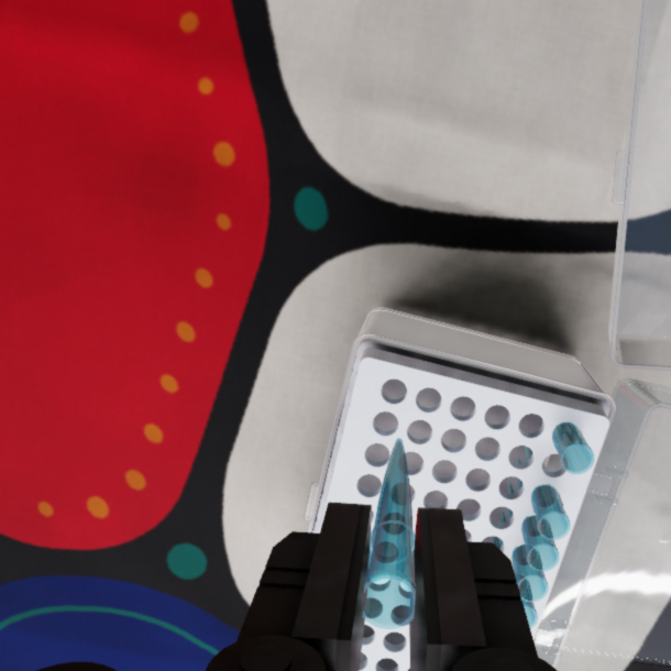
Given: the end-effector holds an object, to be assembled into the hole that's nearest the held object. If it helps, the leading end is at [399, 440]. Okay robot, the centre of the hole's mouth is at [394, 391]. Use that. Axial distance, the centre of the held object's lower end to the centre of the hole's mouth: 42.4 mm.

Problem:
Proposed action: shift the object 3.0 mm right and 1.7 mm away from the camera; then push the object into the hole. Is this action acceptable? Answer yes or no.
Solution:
No. That move goes the wrong way. Swing the object's back end 2.5° away from the camera, pivoting on its leading end. Shift the object 3.0 mm left and 1.7 mm away from the camera. Then push it straight in.
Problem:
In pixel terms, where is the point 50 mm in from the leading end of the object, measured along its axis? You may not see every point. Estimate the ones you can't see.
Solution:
[392, 536]
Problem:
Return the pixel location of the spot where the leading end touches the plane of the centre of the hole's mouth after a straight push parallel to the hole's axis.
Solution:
[404, 387]
